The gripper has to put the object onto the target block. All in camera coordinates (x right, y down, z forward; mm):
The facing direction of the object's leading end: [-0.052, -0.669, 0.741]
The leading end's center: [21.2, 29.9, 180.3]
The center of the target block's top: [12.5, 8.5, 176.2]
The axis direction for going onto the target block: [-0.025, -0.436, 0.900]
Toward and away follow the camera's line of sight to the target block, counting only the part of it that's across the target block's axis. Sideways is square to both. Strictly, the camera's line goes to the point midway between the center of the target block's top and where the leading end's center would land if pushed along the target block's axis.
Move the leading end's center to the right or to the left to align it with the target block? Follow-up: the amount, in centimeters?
left, 0.39 cm
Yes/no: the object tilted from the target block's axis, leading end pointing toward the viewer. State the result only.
yes
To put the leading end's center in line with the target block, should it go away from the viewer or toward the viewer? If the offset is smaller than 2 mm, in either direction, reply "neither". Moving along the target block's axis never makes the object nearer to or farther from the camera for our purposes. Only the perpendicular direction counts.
toward
